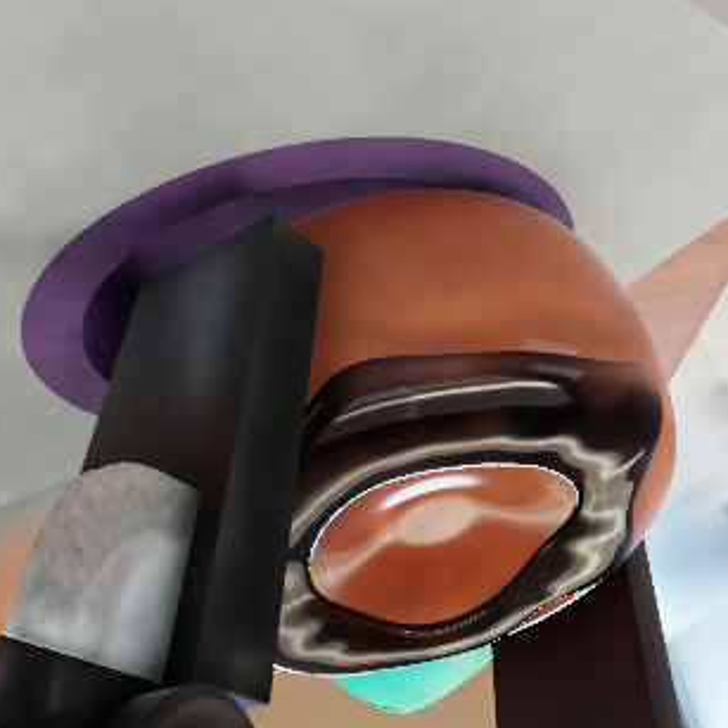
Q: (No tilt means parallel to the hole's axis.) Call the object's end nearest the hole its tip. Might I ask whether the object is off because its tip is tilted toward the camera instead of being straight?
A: No
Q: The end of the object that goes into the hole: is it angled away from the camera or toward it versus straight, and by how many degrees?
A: Away from the camera, 14.9°
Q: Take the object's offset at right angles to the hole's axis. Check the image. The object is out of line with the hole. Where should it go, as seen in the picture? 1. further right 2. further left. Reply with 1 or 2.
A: 2
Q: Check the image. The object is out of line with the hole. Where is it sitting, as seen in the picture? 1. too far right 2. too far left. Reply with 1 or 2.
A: 1
